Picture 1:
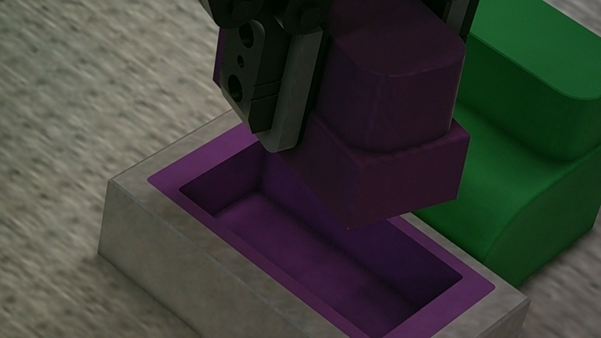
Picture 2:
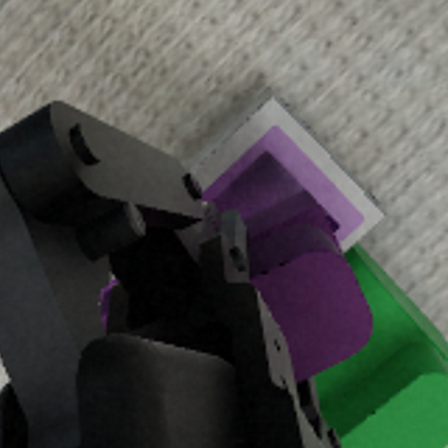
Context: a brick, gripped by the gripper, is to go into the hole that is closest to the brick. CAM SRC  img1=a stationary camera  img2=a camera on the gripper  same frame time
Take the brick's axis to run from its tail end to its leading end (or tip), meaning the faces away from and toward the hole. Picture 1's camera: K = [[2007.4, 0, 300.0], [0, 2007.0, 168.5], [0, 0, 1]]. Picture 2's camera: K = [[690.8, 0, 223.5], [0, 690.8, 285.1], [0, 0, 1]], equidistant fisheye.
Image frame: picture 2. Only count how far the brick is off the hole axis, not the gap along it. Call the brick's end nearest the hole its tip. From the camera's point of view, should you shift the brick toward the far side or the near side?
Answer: The far side
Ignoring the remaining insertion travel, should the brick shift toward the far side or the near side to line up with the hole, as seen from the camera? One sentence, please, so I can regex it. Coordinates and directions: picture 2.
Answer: It should shift toward the far side.
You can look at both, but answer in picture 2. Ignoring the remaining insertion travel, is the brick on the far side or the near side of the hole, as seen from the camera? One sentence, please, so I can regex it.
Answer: It is on the near side.
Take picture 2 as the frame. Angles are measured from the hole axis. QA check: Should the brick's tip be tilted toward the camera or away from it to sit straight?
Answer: The tip should be tilted 2° toward the camera.
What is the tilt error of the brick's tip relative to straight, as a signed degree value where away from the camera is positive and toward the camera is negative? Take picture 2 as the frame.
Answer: +2°
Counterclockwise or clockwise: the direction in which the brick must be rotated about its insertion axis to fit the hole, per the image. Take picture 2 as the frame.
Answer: counterclockwise
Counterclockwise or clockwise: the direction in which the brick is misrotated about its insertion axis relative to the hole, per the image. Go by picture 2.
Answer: clockwise
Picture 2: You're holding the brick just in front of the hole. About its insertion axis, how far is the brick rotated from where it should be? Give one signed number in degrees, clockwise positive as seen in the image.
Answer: +17°
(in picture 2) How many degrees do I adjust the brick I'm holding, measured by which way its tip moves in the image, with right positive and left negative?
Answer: 4°
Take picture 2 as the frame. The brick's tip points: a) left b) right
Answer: a
